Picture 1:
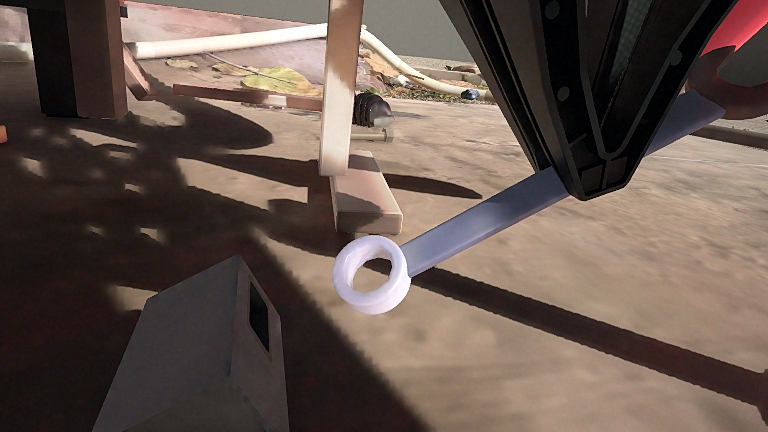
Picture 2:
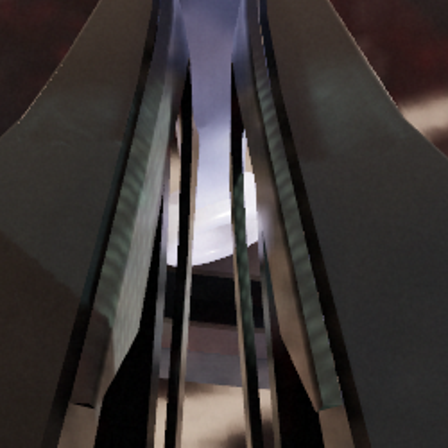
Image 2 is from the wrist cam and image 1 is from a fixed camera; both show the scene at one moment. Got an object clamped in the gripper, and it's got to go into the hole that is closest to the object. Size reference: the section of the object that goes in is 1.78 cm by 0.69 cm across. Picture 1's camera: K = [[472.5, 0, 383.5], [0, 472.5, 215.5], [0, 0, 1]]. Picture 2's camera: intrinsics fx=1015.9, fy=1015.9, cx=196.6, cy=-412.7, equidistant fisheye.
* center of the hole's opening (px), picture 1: (259, 314)
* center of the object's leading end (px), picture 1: (337, 292)
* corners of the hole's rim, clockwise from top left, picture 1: (250, 279), (267, 306), (269, 354), (249, 324)
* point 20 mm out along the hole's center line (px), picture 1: (339, 274)
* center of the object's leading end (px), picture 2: (214, 240)
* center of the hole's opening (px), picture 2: (214, 299)
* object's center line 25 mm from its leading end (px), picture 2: (211, 178)
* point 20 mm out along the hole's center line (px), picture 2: (213, 261)
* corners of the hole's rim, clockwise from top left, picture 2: (159, 269), (277, 282), (271, 329), (151, 315)
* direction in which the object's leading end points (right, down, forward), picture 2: [0.03, 0.83, 0.55]
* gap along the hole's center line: 17.6 mm
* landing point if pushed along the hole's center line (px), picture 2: (214, 275)
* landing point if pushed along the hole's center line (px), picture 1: (268, 327)

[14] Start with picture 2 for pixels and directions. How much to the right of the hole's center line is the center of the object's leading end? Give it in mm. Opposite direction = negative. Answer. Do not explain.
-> 0.1

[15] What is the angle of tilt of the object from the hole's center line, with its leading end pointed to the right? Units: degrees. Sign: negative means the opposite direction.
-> 1

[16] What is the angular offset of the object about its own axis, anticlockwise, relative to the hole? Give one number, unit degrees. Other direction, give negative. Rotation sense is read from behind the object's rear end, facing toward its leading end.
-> 29

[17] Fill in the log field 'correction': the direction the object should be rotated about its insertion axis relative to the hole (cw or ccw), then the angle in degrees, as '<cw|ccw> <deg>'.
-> cw 29

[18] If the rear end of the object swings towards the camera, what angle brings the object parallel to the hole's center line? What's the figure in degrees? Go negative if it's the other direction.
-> -1

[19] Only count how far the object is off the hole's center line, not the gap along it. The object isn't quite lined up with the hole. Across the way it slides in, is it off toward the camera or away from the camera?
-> away

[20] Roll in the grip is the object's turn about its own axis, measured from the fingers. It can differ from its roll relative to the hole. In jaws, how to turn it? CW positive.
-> +21°
